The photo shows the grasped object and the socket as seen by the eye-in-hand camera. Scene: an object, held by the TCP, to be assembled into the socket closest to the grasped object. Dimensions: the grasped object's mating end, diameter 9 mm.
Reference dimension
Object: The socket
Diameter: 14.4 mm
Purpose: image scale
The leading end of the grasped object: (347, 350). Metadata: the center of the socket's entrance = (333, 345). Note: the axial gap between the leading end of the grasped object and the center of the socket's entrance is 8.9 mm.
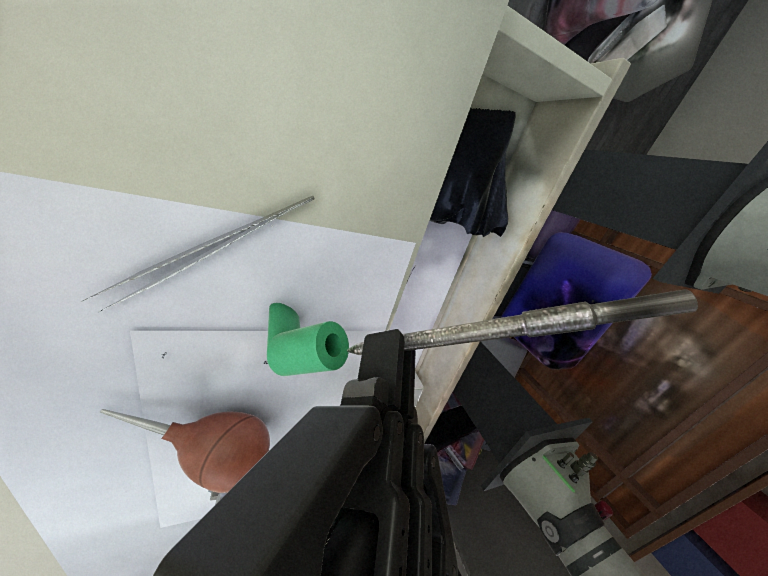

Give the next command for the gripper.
Swing the object's rear end 5° to the near side, pivoting on its leading end. Shift the object 5 mm toward the top of the picture. Then slide it straight in.

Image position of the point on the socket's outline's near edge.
(325, 346)

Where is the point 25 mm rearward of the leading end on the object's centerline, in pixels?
(384, 345)

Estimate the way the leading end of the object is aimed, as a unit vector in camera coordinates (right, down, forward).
[-0.88, 0.22, 0.41]

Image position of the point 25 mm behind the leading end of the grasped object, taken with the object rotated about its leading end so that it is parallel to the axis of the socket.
(382, 345)

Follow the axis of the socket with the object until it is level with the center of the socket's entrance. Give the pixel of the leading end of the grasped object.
(336, 352)
